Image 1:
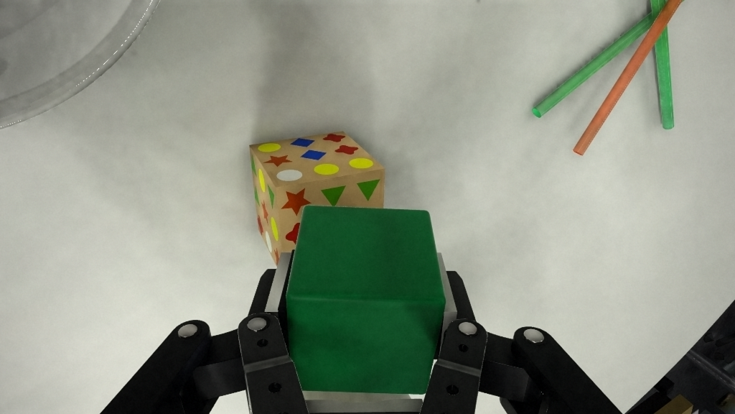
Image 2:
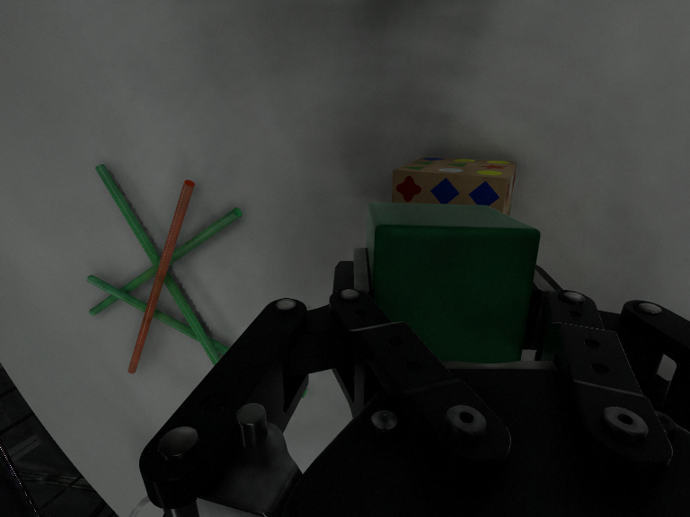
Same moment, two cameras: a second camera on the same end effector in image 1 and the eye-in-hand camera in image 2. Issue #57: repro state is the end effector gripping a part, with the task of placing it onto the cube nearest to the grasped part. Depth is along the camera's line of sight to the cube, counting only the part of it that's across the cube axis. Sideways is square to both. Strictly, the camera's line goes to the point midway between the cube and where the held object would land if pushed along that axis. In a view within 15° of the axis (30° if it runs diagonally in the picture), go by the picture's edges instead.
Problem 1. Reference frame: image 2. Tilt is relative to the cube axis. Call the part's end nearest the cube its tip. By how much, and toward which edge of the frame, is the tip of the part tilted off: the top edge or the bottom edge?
5° toward the bottom edge
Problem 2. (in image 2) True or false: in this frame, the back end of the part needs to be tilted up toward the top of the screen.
False
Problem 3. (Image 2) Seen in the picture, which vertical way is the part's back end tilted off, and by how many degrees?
Up, 5°
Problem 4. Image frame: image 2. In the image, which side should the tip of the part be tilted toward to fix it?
Right
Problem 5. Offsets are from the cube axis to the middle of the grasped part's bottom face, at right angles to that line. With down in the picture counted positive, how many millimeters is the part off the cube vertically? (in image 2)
5.5 mm
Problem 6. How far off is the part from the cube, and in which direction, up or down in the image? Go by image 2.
5.5 mm down
